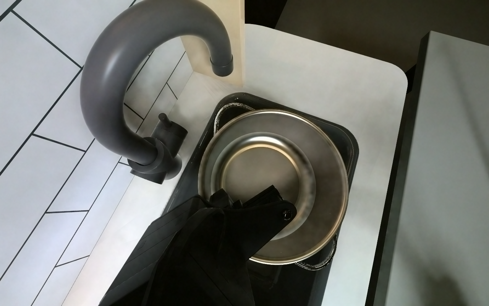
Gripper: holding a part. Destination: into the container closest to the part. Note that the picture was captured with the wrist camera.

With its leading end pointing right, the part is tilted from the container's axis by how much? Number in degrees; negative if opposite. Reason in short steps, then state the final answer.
Leading end at [262, 183]
50 mm back along its center line: [275, 179]
If it were straight, that would be at [268, 176]
The difference has a component of 7.8 px right
At about 1.25 px/mm, that's 7.8 / 1.25 = 6.2 mm
Its tail end leans asin(6.2 / 50) = 7° that way, so its leading end points left
Answer: -7
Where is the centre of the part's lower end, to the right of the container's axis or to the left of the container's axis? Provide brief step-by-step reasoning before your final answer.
Leading end at [262, 183], container at [257, 200]
Gap along the axis ≈ 6.2 mm
Pushed straight in, it lands at [262, 183]
Its miss has a component of 5.5 px right
Scale that way ≈ 0.92 px/mm
Offset = 5.5 / 0.92 = 6.0 mm
Answer: Right
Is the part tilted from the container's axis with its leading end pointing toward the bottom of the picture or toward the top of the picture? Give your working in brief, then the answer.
Leading end at [262, 183]
50 mm back along its center line: [275, 179]
If it were straight, that would be at [268, 176]
The difference has a component of 2.7 px toward the bottom of the picture
At about 1.25 px/mm, that's 2.7 / 1.25 = 2.2 mm
Its tail end leans asin(2.2 / 50) = 3° that way, so its leading end points toward the top of the picture
Answer: Up
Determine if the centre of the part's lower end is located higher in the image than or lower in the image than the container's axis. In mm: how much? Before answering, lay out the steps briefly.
Leading end at [262, 183], container at [257, 200]
Gap along the axis ≈ 6.2 mm
Pushed straight in, it lands at [262, 183]
Its miss has a component of 16.2 px toward the top of the picture
Scale that way ≈ 0.94 px/mm
Offset = 16.2 / 0.94 = 17.2 mm
Answer: Higher, 17.2 mm
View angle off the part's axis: 13 degrees
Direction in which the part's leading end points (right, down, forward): [-0.11, 0.22, 0.97]
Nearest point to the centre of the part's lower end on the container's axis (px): [257, 199]
